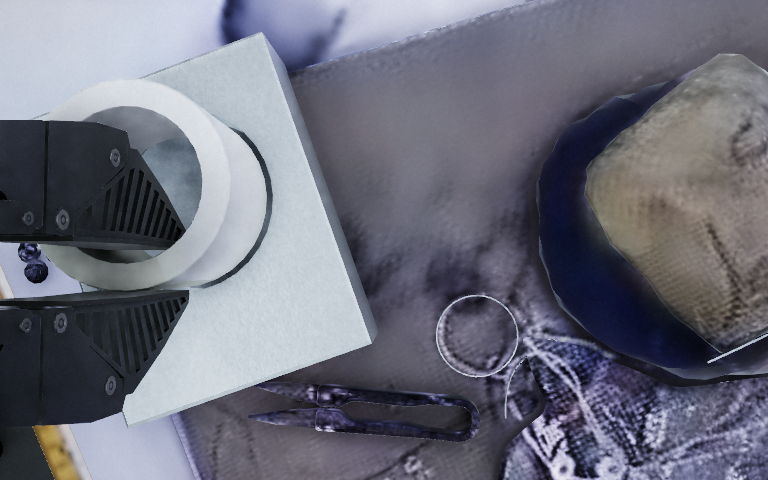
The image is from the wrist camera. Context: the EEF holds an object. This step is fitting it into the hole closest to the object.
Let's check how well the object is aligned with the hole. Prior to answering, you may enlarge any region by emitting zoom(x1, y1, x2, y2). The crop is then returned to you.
zoom(0, 80, 350, 430)
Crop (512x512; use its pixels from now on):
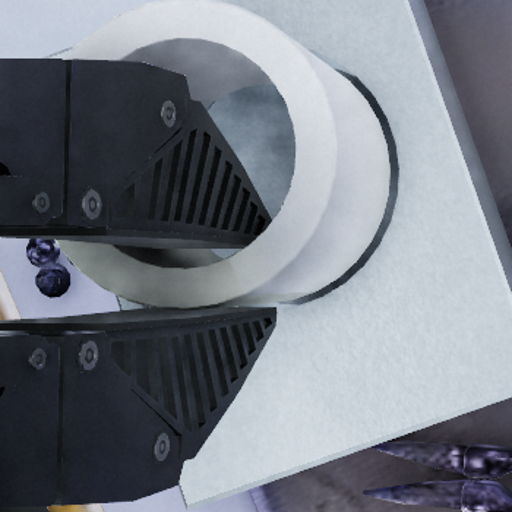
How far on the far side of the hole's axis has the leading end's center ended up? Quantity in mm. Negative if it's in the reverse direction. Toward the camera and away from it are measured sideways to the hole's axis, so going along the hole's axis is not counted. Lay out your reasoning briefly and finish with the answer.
Leading end at (265, 176), hole at (266, 175)
Gap along the axis ≈ 0.9 mm
Pushed straight in, it lands at (267, 176)
Its miss has a component of 0.3 px to the near side
Scale that way ≈ 3.85 px/mm
Offset = 0.3 / 3.85 = 0.1 mm
Answer: -0.1
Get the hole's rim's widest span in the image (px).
268
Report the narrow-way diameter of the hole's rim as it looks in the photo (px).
259
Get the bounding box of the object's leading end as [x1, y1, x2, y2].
[142, 50, 390, 303]
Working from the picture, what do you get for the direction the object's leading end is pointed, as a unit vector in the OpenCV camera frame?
[0.05, 0.04, 1.00]
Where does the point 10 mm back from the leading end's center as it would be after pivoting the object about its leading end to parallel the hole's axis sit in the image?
(250, 172)
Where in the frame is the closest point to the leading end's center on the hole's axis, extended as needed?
(265, 175)
